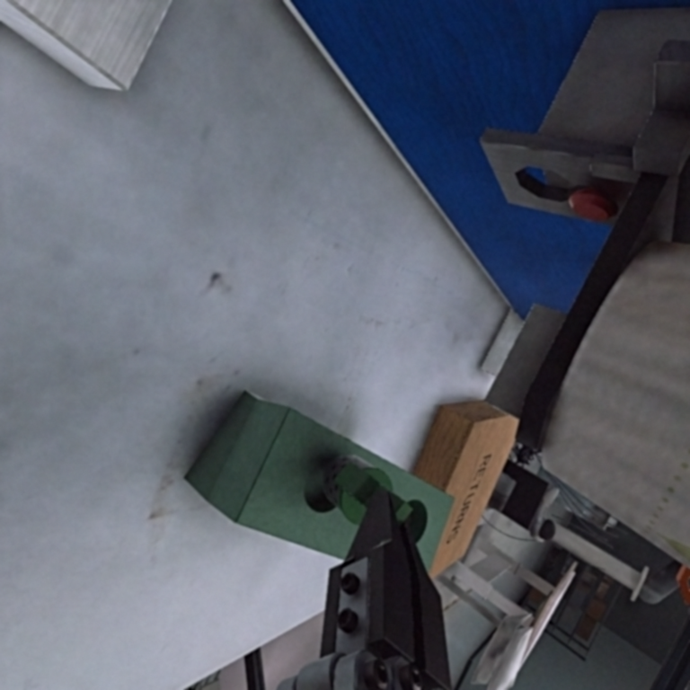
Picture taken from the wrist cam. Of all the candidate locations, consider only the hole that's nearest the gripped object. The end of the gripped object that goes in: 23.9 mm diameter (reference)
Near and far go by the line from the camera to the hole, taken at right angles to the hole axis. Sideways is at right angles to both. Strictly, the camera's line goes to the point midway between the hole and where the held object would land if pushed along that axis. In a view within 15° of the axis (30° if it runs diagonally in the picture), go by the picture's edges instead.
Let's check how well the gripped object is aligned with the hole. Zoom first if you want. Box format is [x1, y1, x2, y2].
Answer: [250, 350, 520, 620]
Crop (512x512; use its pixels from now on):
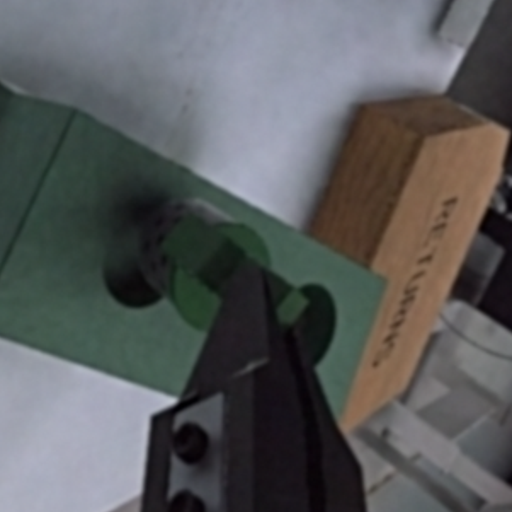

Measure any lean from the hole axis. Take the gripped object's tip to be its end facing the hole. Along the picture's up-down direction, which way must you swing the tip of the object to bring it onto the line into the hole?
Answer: Downward

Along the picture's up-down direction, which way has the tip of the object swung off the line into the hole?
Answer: Upward

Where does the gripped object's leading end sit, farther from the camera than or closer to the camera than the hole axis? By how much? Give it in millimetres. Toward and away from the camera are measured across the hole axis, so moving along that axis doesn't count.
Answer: Farther, 4.3 mm

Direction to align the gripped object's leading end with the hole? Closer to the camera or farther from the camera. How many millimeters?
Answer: Closer, 4.3 mm

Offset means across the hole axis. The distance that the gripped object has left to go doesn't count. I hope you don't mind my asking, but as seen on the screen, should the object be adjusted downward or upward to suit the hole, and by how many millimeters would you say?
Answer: Downward, 6.4 mm

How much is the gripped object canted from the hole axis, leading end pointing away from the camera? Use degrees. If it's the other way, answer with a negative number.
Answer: 10.6

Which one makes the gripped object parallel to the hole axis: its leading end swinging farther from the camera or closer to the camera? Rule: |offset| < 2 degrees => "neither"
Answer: Closer
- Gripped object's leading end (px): (174, 239)
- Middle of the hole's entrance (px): (146, 255)
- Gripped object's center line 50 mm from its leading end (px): (274, 318)
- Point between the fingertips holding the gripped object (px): (256, 266)
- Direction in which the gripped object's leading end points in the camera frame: [-0.41, -0.06, 0.91]
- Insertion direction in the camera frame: [-0.61, -0.03, 0.79]
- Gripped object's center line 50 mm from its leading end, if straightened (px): (318, 299)
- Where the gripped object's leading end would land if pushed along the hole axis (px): (168, 236)
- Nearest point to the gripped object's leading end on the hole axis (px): (152, 258)
